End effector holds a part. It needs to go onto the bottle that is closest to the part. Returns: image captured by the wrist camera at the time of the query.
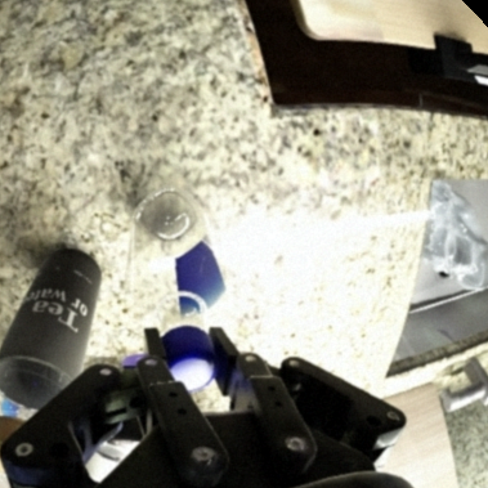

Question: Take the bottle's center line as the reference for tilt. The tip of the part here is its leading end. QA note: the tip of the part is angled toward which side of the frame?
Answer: Left
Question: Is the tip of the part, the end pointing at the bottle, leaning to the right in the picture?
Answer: No
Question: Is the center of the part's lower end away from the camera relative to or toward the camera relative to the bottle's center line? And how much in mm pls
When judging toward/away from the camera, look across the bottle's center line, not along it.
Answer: toward, 2 mm
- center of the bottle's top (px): (183, 337)
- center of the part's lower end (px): (184, 348)
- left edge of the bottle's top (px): (160, 339)
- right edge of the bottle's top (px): (206, 335)
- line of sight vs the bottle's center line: 43 deg
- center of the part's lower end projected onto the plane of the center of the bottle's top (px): (182, 334)
